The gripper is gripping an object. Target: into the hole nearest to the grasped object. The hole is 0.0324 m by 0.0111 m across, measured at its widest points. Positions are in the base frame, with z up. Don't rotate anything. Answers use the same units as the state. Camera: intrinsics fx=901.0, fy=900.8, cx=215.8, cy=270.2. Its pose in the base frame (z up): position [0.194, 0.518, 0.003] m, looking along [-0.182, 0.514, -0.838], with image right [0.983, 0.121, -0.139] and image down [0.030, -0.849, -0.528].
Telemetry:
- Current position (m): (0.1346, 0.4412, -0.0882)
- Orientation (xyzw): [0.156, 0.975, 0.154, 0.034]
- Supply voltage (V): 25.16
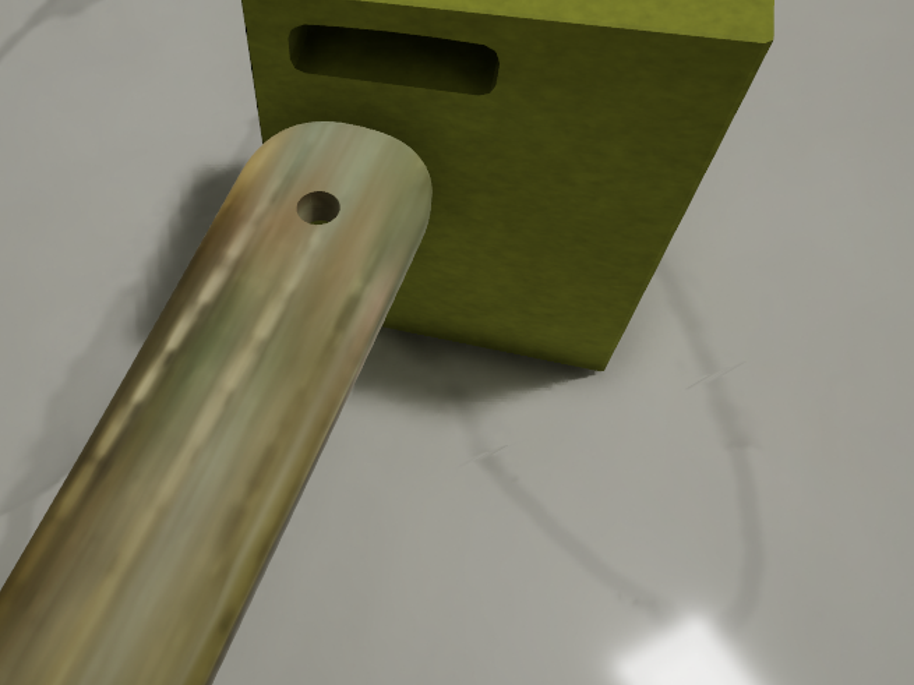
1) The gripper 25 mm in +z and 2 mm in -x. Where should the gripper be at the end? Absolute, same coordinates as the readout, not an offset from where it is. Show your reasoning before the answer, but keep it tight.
Now at (0.1346, 0.4412, -0.0882)
Move by (-0.0020, 0.0000, 0.0250)
x: 0.1346 - 0.0020 = 0.1326
y: 0.4412 + 0.0000 = 0.4412
z: -0.0882 + 0.0250 = -0.0632
=> (0.1326, 0.4412, -0.0632)
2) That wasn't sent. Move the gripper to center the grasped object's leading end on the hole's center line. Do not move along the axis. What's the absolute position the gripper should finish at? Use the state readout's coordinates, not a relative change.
(0.1360, 0.4409, -0.0838)
